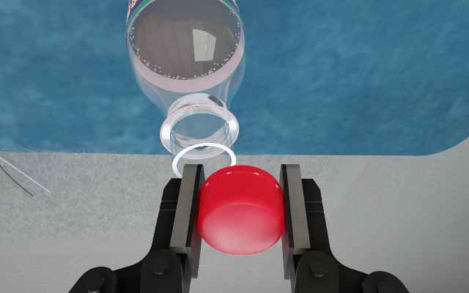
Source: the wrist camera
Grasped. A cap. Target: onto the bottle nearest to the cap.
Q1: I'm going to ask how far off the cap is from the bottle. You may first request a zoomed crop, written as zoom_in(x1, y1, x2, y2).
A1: zoom_in(150, 113, 330, 293)
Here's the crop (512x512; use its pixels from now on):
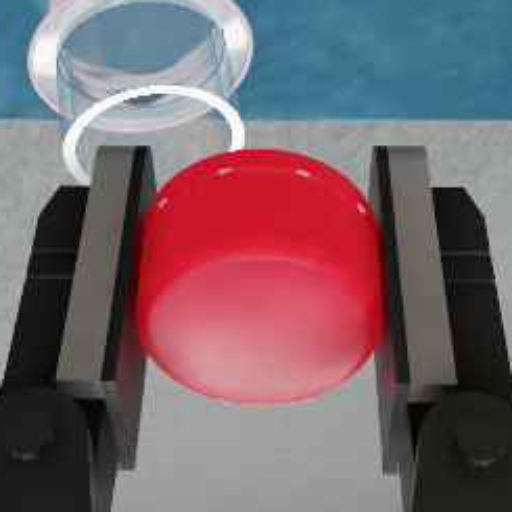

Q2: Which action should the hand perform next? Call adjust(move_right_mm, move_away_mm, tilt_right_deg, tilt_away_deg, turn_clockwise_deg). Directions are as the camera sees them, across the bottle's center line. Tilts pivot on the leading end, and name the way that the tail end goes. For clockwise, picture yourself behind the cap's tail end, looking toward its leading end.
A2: adjust(-11.8, -4.7, 9, 13, 0)

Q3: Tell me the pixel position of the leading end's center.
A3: [260, 236]

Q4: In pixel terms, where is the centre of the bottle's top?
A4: [155, 146]

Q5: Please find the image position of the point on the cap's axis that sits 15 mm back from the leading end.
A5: [259, 323]

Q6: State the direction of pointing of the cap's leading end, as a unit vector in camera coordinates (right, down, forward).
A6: [0.02, -0.60, 0.80]

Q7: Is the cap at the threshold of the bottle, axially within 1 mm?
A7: No

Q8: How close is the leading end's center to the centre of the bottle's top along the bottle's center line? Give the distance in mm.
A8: 14.4 mm

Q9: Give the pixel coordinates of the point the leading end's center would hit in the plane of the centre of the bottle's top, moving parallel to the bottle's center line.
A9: [242, 152]
